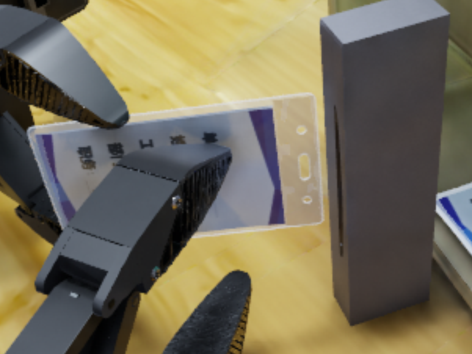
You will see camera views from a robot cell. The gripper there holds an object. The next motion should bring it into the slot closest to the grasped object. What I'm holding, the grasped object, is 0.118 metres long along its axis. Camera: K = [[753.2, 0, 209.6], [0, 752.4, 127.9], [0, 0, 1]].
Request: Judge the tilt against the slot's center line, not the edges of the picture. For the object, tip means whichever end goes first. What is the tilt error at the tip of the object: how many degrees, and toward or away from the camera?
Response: 11.4° toward the camera

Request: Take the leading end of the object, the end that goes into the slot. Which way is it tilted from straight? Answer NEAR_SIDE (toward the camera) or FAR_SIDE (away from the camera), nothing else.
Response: NEAR_SIDE

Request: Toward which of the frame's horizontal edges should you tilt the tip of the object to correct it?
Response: Toward the top edge

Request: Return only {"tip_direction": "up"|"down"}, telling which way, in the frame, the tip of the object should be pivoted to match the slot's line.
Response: {"tip_direction": "up"}

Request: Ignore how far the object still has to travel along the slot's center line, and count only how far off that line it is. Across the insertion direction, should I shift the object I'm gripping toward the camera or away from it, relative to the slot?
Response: I should shift it away from the camera.

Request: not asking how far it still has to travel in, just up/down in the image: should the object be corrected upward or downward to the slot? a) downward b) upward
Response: a

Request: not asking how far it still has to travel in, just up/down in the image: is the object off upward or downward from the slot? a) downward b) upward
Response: b
